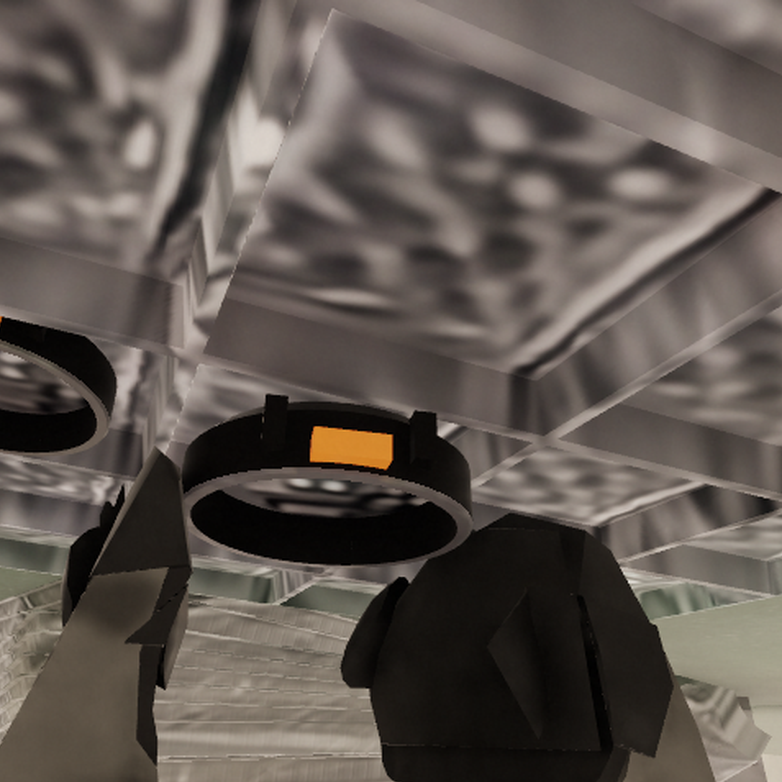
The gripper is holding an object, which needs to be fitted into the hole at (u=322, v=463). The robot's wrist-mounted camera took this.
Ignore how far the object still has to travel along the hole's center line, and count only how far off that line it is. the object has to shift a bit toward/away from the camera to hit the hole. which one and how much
away, 28 mm
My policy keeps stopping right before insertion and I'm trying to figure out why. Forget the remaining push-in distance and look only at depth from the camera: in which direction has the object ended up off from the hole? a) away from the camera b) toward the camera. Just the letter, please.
b
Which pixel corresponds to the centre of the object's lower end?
(325, 462)
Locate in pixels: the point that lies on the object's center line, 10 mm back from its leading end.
(322, 518)
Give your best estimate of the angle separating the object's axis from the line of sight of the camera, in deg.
65°
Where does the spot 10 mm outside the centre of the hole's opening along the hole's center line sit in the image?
(320, 506)
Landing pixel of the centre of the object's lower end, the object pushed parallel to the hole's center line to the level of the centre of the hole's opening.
(328, 396)
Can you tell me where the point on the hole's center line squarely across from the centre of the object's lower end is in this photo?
(320, 519)
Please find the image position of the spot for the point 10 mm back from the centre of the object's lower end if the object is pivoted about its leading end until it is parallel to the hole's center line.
(322, 518)
